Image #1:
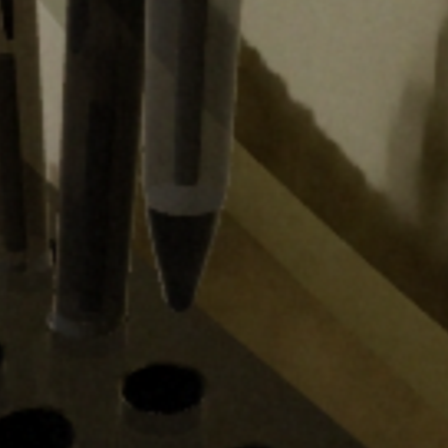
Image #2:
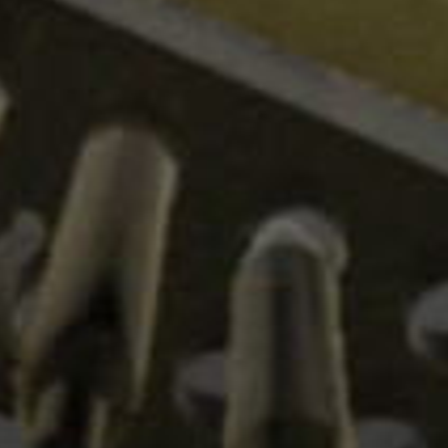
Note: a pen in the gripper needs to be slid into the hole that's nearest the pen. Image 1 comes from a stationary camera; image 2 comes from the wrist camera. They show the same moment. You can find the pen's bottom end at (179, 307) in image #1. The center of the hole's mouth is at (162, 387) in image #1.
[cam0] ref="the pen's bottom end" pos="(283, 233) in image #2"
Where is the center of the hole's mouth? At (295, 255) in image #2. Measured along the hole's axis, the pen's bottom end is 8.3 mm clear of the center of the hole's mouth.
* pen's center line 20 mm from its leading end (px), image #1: (186, 158)
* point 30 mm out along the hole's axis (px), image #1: (172, 167)
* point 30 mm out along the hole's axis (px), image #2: (304, 372)
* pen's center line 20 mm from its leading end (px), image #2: (285, 306)
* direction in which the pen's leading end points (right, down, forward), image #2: [0.07, -0.49, 0.87]
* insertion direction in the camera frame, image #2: [0.06, -0.50, 0.86]
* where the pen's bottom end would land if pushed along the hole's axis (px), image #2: (281, 204)
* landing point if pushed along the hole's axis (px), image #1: (176, 361)
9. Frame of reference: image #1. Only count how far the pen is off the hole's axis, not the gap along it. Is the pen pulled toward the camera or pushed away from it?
pushed
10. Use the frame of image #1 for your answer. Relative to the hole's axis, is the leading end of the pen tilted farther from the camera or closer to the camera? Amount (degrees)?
1.3 degrees closer
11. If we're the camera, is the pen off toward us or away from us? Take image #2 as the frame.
toward us
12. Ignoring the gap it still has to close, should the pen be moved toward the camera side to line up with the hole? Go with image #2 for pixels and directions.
No
